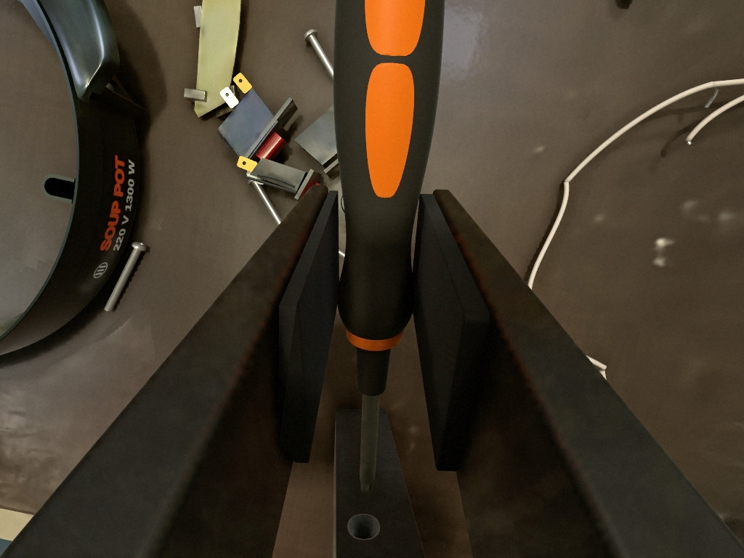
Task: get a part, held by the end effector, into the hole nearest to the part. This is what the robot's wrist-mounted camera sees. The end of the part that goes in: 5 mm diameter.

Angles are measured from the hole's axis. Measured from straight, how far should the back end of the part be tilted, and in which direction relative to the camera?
17°, away from the camera
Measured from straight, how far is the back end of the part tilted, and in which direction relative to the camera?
17°, toward the camera
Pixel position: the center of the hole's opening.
(363, 526)
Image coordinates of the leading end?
(366, 494)
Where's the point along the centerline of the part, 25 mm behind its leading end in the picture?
(369, 440)
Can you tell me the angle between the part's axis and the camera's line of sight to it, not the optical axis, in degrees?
35
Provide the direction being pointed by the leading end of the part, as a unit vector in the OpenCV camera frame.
[-0.04, 0.91, 0.42]
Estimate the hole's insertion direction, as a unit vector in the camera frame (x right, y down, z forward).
[-0.05, 0.99, 0.14]
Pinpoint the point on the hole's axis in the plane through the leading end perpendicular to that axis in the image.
(365, 493)
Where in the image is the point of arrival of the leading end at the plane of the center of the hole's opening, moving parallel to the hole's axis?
(364, 526)
